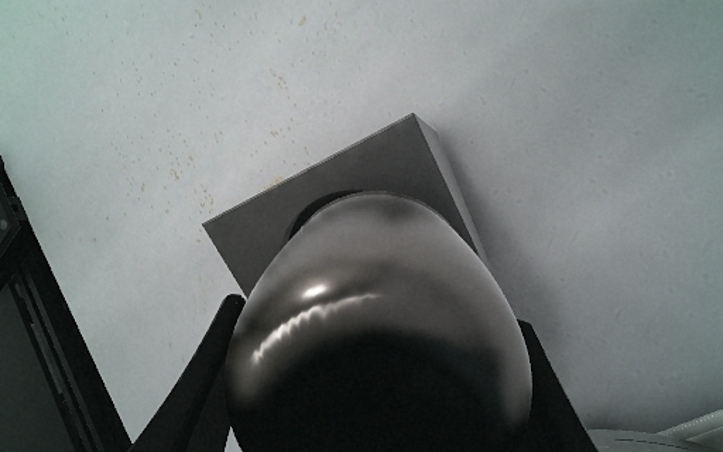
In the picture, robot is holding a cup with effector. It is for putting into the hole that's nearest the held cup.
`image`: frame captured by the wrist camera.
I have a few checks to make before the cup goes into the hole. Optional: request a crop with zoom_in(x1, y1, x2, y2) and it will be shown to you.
zoom_in(210, 12, 650, 452)
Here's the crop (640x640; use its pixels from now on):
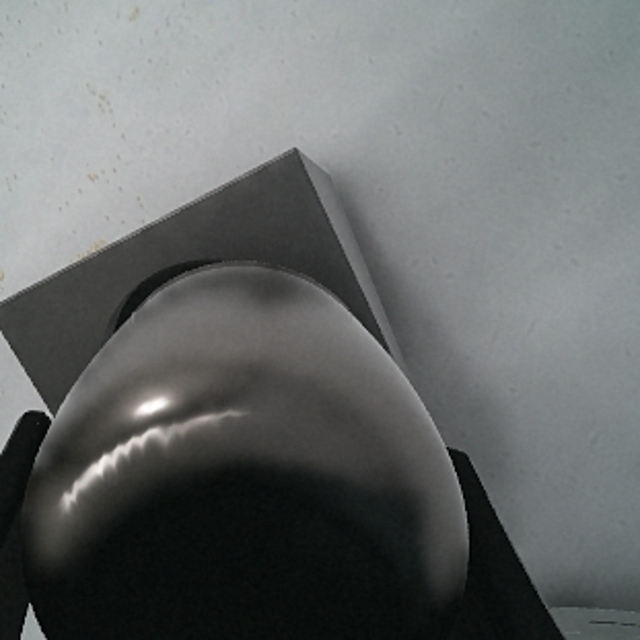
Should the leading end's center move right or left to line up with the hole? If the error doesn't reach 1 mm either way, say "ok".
left
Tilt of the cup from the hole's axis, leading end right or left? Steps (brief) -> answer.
Leading end at (241, 389)
50 mm back along its center line: (240, 511)
If it were straight, that would be at (213, 503)
The difference has a component of 28.5 px right
At about 5.65 px/mm, that's 28.5 / 5.65 = 5.0 mm
Its tail end leans asin(5.0 / 50) = 6° that way, so its leading end points left
So: left
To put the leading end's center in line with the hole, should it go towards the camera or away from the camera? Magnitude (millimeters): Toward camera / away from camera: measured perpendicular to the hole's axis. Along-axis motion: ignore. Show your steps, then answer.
Leading end at (241, 389), hole at (215, 378)
Gap along the axis ≈ 19.4 mm
Pushed straight in, it lands at (248, 362)
Its miss has a component of 24.9 px towards the camera
Scale that way ≈ 3.05 px/mm
Offset = 24.9 / 3.05 = 8.2 mm
So: away, 8.2 mm
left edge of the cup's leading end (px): (113, 354)
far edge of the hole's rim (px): (185, 477)
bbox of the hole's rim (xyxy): [99, 259, 338, 483]
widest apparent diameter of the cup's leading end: 264 px
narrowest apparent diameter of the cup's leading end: 239 px
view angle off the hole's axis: 24°
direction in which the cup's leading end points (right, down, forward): [0.04, -0.30, 0.95]
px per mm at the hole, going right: 3.3
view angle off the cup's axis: 26°
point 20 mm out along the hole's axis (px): (204, 407)
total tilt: 6°
